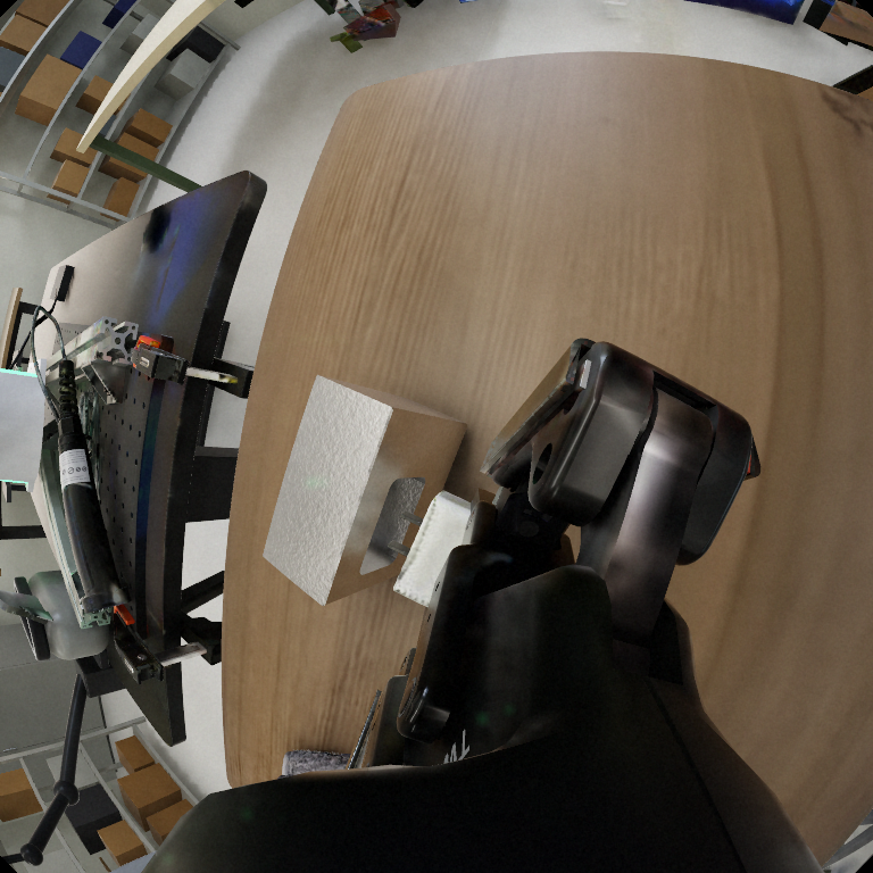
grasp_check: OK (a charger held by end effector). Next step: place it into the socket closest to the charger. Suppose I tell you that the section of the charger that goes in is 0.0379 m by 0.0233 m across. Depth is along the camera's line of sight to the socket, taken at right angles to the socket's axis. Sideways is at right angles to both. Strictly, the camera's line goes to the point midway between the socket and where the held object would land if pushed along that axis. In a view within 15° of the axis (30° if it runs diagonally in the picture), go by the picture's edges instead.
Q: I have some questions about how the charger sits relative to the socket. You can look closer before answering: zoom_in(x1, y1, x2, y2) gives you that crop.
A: zoom_in(260, 380, 490, 610)
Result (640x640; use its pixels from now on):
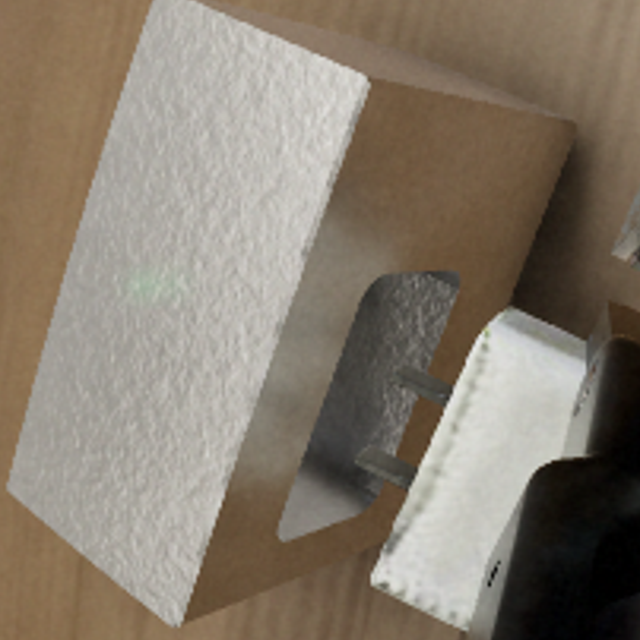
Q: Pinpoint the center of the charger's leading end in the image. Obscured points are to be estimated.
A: (378, 413)
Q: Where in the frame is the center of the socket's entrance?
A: (371, 404)
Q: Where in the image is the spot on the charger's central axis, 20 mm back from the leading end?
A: (516, 479)
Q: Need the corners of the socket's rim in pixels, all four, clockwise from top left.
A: (370, 274), (468, 268), (373, 508), (270, 547)
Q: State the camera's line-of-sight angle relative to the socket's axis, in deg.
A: 65°
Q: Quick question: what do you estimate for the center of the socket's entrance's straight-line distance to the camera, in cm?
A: 16.5 cm
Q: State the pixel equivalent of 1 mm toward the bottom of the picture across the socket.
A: 7.0
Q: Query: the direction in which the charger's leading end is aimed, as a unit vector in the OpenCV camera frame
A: [-0.90, -0.40, 0.16]
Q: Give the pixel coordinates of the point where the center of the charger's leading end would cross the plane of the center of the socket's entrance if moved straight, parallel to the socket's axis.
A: (343, 392)
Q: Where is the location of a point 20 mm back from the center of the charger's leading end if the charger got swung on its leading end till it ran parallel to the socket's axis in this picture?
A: (505, 486)
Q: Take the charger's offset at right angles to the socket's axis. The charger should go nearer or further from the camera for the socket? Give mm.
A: Further, 10 mm.
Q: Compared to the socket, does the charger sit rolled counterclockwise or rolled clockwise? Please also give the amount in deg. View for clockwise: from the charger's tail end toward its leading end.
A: clockwise, 2°
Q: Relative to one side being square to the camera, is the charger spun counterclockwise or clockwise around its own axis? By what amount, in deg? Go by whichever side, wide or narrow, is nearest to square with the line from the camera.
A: counterclockwise, 20°
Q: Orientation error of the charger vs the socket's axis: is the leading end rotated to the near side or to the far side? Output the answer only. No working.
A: near side
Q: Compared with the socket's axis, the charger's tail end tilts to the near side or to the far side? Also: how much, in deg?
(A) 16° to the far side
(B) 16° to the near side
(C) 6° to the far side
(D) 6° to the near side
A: A
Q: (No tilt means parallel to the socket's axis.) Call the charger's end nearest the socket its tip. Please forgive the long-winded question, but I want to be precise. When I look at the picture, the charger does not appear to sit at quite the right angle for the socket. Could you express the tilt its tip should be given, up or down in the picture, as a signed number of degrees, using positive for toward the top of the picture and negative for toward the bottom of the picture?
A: +4°
